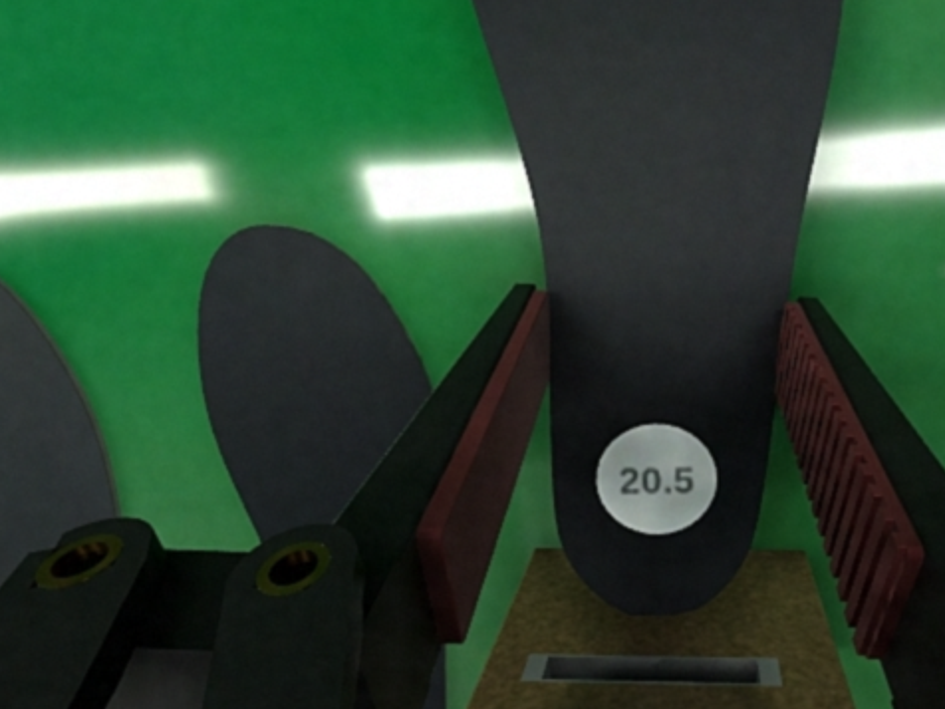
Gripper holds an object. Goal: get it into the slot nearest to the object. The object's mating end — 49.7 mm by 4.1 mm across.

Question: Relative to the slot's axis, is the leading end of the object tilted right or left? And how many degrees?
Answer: 1° right
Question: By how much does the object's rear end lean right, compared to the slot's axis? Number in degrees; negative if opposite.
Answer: -1
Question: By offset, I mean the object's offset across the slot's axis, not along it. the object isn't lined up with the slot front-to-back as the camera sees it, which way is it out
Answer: back, away from the camera
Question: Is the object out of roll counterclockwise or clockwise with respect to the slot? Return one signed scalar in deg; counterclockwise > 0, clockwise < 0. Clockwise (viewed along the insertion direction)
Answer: 3
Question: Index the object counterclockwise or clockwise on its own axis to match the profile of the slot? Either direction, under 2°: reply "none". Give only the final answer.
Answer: clockwise
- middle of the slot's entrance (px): (650, 669)
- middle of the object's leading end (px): (660, 609)
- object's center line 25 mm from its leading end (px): (656, 528)
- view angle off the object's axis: 49°
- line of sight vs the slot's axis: 44°
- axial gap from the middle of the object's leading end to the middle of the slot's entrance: 3.6 mm
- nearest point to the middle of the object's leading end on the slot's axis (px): (650, 657)
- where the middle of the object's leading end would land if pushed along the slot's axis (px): (660, 621)
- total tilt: 1°
